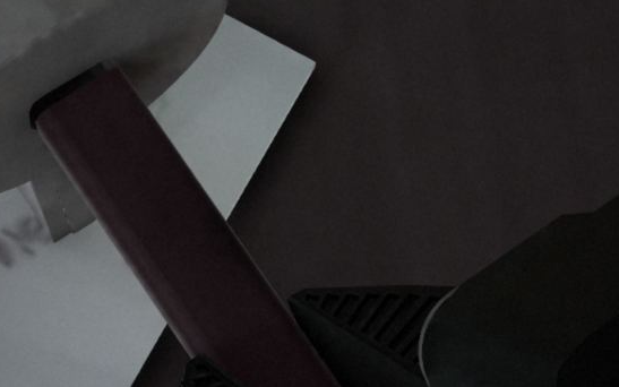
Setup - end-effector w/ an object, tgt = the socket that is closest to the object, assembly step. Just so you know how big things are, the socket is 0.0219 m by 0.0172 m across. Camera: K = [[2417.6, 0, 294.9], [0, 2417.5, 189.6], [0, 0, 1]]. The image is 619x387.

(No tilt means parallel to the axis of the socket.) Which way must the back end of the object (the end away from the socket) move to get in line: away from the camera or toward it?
Toward it

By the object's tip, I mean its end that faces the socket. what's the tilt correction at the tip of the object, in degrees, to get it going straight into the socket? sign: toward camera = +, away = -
-2°
